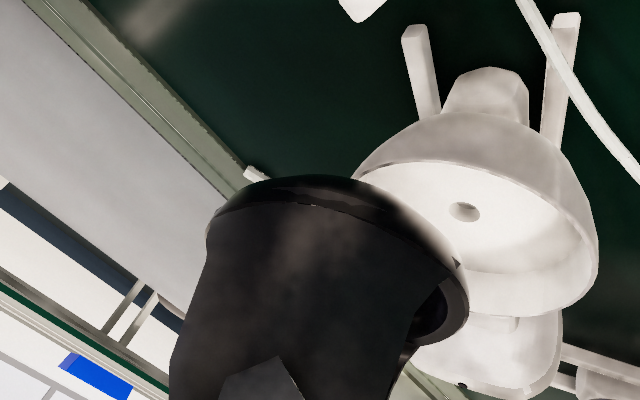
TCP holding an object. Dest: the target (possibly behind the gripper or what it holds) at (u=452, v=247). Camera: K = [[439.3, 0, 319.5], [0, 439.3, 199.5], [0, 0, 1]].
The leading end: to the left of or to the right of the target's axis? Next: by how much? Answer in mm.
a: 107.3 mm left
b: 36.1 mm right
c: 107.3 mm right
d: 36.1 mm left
d

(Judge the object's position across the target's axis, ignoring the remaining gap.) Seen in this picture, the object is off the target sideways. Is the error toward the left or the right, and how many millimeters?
Toward the left, 36.1 mm

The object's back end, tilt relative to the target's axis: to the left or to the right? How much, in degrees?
7° right

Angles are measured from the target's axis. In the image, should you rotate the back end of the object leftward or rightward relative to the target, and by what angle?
Leftward, 7°

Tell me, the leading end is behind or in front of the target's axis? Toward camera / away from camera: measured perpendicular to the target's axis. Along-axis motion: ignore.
In front

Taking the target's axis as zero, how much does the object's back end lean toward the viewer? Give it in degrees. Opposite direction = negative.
+1
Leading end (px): [344, 237]
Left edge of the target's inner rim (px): [342, 204]
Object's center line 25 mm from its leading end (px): [324, 302]
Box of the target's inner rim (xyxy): [343, 161, 591, 311]
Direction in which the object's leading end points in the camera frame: [0.29, -0.76, 0.58]
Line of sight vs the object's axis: 58°
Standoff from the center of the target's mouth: 17.1 mm
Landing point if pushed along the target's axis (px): [362, 200]
